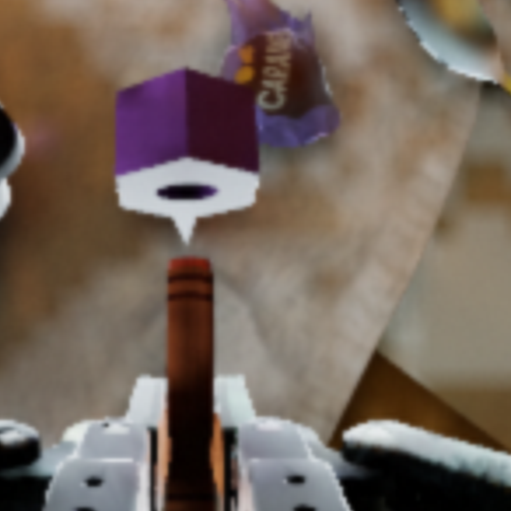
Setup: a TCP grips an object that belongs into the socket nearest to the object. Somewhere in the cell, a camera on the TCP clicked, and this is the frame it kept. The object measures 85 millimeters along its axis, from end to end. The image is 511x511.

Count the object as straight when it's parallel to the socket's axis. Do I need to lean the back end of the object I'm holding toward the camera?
No.
